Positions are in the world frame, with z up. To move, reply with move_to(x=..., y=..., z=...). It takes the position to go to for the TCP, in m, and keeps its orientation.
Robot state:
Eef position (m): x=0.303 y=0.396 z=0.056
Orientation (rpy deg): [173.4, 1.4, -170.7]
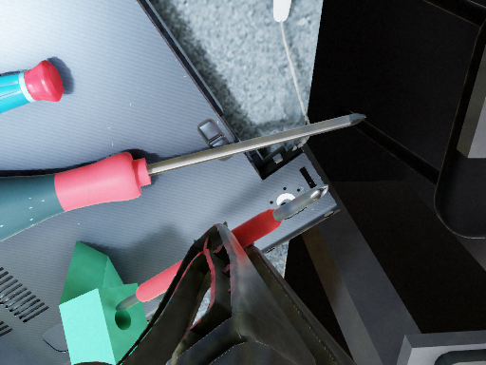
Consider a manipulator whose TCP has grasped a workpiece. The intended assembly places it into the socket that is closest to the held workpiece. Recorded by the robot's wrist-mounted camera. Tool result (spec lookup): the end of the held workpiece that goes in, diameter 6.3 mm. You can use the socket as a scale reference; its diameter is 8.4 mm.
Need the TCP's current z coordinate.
0.056
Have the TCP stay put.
move_to(x=0.303, y=0.396, z=0.056)
